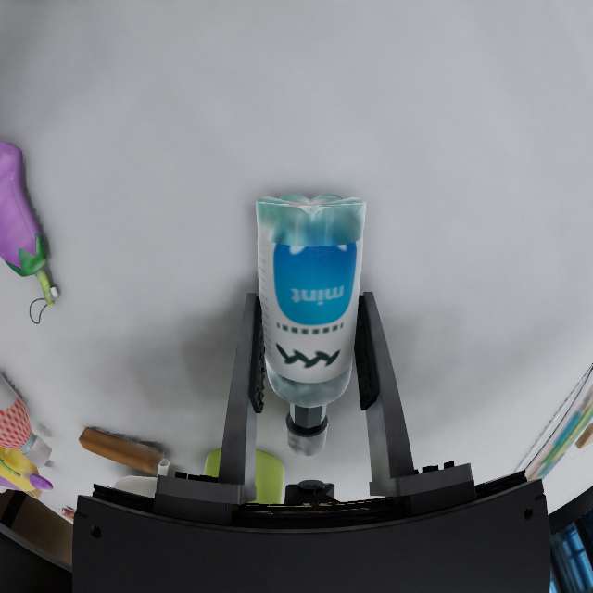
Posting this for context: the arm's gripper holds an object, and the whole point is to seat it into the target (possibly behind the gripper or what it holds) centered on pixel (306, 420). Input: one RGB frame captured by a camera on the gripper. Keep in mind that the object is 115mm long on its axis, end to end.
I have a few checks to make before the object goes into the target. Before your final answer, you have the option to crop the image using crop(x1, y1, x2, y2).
crop(230, 320, 410, 500)
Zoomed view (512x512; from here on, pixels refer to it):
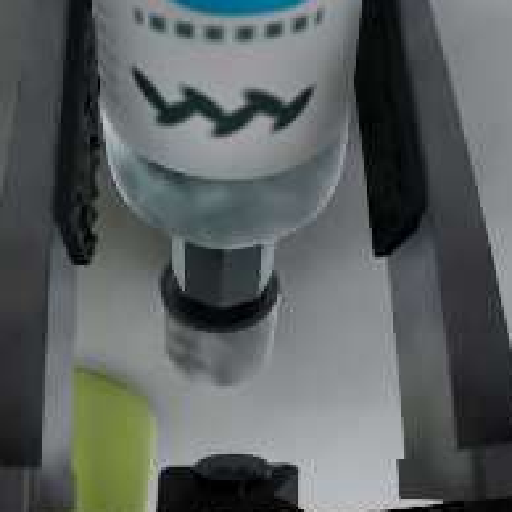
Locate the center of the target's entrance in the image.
(219, 285)
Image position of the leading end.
(222, 270)
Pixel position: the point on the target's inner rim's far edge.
(220, 247)
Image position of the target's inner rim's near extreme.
(217, 326)
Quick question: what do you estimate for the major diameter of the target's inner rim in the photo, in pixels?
102 px
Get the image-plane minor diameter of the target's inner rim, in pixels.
79 px
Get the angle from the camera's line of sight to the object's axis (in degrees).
41 degrees
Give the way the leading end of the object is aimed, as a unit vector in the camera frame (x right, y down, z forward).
[0.01, 0.90, 0.44]
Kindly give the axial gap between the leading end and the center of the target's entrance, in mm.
7.4 mm
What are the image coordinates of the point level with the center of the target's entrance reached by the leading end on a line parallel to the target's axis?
(221, 292)
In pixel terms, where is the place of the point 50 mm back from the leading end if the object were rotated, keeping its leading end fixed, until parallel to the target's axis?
(229, 75)
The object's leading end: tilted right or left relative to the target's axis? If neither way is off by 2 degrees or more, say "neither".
neither
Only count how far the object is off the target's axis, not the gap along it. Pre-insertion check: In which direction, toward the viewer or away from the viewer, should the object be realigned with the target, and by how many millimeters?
Away from the viewer, 1.9 mm
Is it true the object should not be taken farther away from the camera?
No
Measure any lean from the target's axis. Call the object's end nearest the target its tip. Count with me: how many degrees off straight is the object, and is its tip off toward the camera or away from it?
2 degrees, toward the camera.
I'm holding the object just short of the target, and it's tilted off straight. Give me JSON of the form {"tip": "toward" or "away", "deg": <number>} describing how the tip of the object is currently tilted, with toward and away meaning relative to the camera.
{"tip": "toward", "deg": 2}
